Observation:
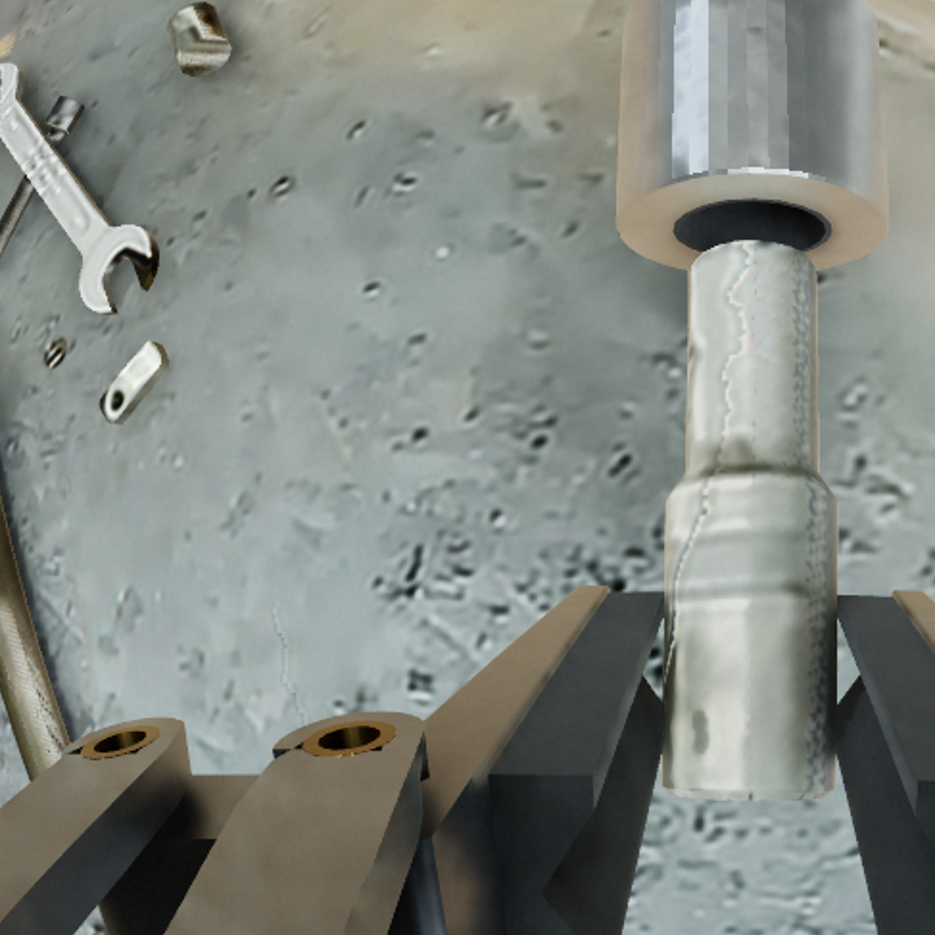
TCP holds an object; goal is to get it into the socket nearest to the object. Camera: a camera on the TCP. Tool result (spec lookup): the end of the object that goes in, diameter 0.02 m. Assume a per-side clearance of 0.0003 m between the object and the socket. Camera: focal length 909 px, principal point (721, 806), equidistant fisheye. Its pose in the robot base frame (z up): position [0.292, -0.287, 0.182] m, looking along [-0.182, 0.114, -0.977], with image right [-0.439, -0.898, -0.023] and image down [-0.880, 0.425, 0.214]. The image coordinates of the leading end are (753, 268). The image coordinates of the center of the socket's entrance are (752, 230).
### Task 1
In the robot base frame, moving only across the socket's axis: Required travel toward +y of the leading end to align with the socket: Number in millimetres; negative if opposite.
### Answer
0.1
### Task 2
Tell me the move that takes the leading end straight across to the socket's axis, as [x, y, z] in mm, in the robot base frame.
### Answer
[0.0, 0.1, 0.5]
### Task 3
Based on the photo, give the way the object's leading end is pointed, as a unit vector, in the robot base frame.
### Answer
[0.89, -0.44, -0.12]
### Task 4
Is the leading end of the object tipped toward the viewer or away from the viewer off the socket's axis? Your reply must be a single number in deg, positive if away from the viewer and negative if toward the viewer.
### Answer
7.2
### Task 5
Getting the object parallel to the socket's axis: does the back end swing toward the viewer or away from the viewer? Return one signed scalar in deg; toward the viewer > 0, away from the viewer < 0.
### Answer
-7.2
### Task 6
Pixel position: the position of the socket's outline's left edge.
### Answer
(679, 232)
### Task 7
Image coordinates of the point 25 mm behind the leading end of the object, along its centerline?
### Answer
(752, 426)
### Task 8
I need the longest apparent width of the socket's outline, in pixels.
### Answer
145
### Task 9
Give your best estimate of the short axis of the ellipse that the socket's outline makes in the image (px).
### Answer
55
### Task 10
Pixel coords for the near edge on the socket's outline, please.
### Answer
(752, 201)
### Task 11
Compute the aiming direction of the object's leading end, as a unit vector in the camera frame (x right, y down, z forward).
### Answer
[0.01, -1.00, -0.09]
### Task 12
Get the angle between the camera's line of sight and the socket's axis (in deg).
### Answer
66.1
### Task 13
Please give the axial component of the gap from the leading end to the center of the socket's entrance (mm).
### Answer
6.0
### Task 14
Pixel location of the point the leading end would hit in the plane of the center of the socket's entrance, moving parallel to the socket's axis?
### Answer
(753, 232)
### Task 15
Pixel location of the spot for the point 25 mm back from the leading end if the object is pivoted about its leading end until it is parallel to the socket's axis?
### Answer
(753, 432)
